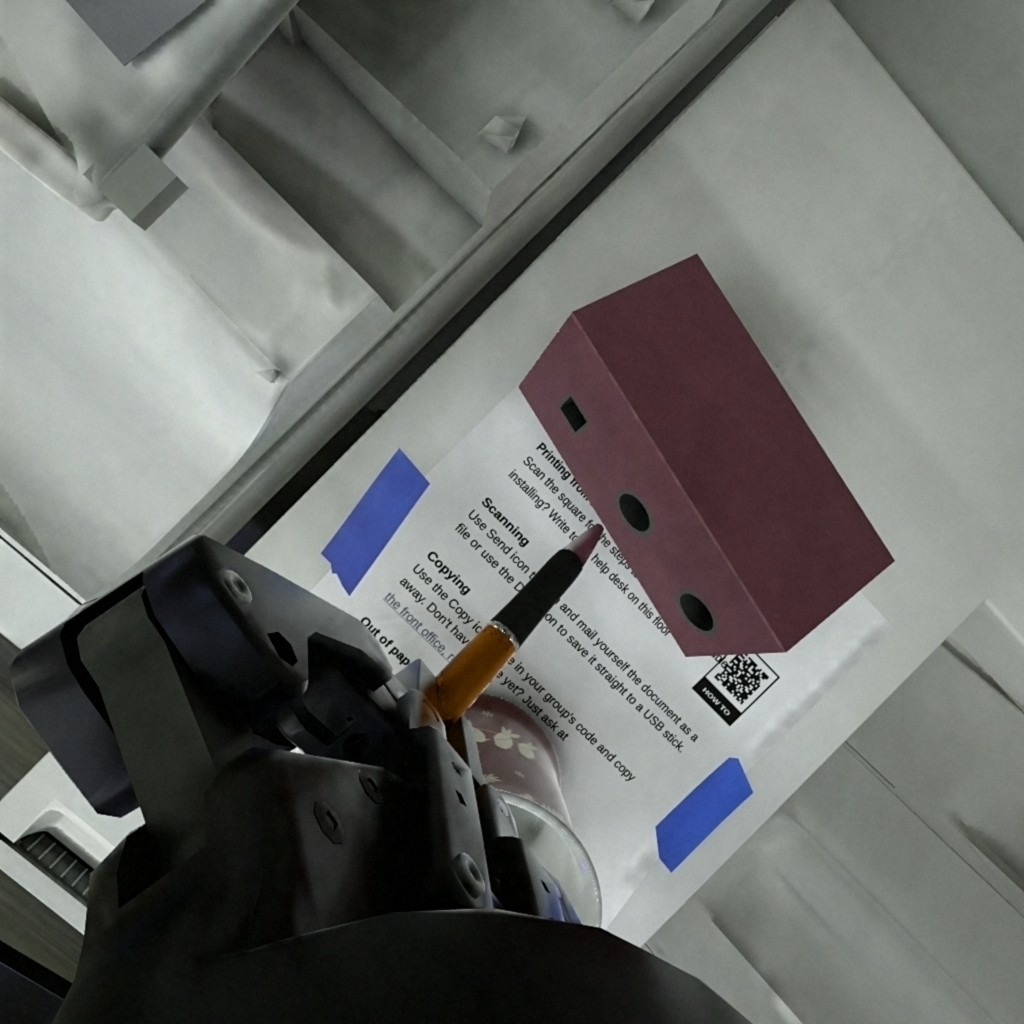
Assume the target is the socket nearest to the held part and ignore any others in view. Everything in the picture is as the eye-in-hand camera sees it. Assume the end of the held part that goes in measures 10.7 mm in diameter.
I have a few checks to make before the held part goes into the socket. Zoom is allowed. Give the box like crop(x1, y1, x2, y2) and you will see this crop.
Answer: crop(510, 430, 740, 660)
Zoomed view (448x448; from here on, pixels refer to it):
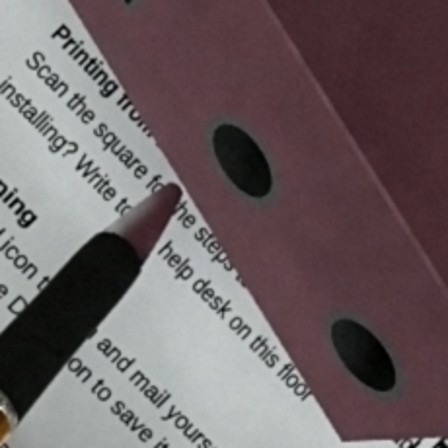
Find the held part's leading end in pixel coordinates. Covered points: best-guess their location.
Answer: [174, 189]
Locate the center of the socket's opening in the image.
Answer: [241, 160]
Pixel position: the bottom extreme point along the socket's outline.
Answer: [265, 196]
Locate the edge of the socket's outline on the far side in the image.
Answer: [224, 172]
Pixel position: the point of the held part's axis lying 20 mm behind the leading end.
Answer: [111, 260]
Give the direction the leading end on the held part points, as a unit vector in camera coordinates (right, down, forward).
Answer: [0.60, -0.57, 0.57]
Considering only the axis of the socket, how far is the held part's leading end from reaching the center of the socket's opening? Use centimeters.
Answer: 1.5 cm
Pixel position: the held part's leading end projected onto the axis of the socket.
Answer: [180, 200]
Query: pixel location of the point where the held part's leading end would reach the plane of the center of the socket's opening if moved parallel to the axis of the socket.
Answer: [236, 150]
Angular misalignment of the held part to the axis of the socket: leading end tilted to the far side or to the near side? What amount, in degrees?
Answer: 13° to the far side
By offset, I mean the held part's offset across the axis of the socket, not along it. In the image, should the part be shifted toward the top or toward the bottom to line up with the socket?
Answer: Toward the bottom
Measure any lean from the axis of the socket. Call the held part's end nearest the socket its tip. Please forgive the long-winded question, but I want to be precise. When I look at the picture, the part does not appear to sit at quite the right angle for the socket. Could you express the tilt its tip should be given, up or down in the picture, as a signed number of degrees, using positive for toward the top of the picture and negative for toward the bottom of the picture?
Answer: -12°
